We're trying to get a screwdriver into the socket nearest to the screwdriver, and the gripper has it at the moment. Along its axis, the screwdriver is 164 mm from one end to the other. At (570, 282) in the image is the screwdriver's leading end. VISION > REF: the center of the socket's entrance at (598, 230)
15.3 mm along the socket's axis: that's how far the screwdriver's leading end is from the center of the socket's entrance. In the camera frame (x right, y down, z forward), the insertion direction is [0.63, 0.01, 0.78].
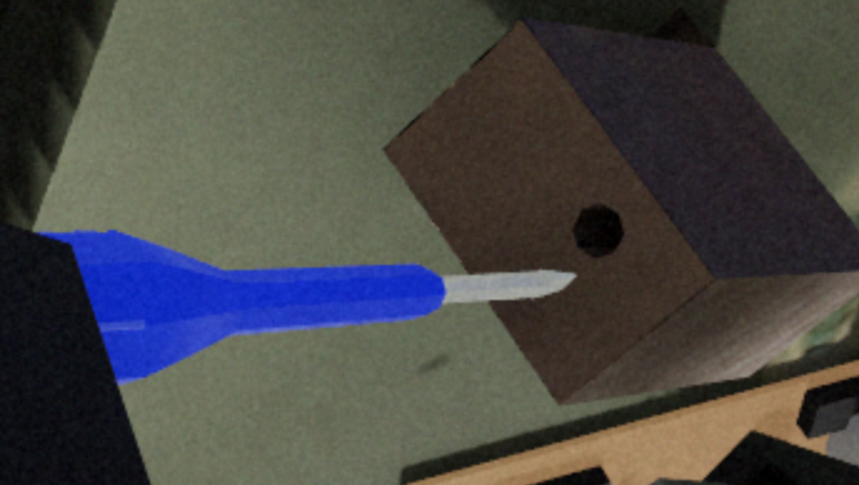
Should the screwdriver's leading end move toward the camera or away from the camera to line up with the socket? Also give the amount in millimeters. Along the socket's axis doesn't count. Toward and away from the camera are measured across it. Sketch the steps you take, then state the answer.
Leading end at (570, 282), socket at (598, 230)
Gap along the axis ≈ 15.3 mm
Pushed straight in, it lands at (627, 279)
Its miss has a component of 26.9 px toward the camera
Scale that way ≈ 7.57 px/mm
Offset = 26.9 / 7.57 = 3.6 mm
=> 3.6 mm away

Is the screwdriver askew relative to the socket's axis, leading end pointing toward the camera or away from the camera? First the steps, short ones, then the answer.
Leading end at (570, 282)
50 mm back along its center line: (290, 299)
If it were straight, that would be at (337, 294)
The difference has a component of 49.2 px away from the camera
At about 8.51 px/mm, that's 49.2 / 8.51 = 5.8 mm
Its rear end leans asin(5.8 / 50) = 7° that way, so its leading end points toward the camera
=> Toward

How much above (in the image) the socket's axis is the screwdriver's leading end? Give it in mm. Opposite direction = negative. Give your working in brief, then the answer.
Leading end at (570, 282), socket at (598, 230)
Gap along the axis ≈ 15.3 mm
Pushed straight in, it lands at (627, 279)
Its miss has a component of 49.0 px down in the image
Scale that way ≈ 8.16 px/mm
Offset = 49.0 / 8.16 = 6.0 mm
=> -6.0

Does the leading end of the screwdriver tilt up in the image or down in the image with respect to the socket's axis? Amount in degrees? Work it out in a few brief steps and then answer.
Leading end at (570, 282)
50 mm back along its center line: (290, 299)
If it were straight, that would be at (337, 294)
The difference has a component of 3.9 px down in the image
At about 10.16 px/mm, that's 3.9 / 10.16 = 0.4 mm
Its rear end leans asin(0.4 / 50) = 0° that way
=> 0°

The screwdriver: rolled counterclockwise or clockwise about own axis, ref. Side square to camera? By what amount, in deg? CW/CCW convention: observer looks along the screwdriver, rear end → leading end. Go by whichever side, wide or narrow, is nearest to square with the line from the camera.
34° counterclockwise
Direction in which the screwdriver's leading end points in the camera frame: [0.71, -0.01, 0.70]
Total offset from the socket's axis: 7.0 mm
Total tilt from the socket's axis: 7°
